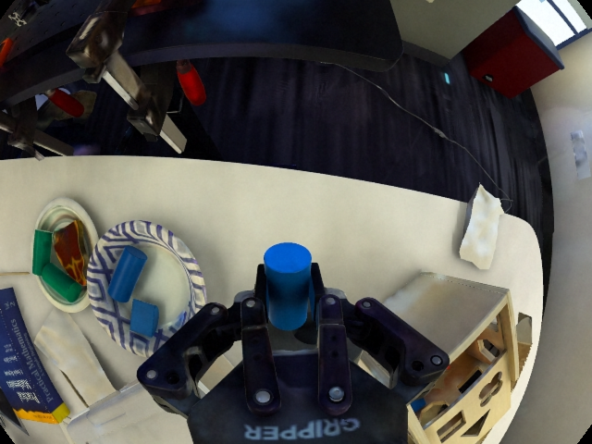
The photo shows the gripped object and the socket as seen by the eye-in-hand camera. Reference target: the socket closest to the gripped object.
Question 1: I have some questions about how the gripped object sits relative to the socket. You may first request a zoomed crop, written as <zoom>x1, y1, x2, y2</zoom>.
<zoom>230, 230, 390, 390</zoom>
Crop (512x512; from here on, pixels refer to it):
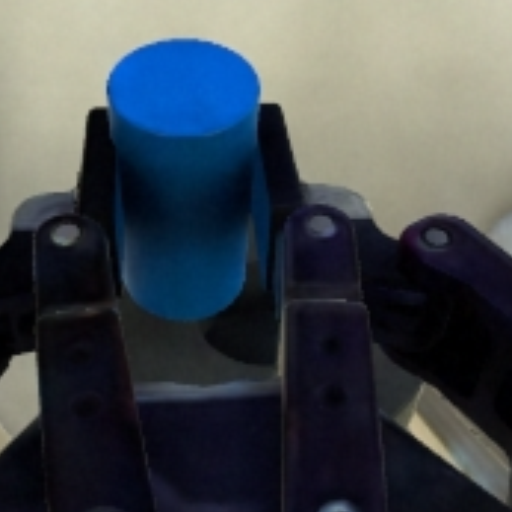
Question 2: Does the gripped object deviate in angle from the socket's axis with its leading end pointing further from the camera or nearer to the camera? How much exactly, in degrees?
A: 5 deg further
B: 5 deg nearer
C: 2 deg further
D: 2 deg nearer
A
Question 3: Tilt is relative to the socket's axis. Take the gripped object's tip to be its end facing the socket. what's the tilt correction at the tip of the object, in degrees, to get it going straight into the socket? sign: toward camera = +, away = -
+5°
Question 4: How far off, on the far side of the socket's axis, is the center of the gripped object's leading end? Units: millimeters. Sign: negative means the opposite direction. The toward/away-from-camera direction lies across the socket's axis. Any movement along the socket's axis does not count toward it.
-1.4
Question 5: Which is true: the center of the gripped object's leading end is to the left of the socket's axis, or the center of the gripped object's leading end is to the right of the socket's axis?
Left
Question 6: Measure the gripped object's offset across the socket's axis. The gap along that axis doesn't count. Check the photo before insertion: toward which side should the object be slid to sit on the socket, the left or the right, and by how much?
The right, 20.0 mm
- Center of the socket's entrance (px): (263,310)
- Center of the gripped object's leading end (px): (184,271)
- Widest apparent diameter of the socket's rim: 137 px
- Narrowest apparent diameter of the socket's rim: 104 px
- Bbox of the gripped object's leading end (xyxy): [123, 226, 244, 321]
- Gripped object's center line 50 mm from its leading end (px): (183,120)
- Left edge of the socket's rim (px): (195,309)
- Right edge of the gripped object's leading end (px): (245,274)
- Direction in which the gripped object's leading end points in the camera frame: [-0.02, 0.85, 0.53]
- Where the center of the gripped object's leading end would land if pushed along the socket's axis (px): (185,313)
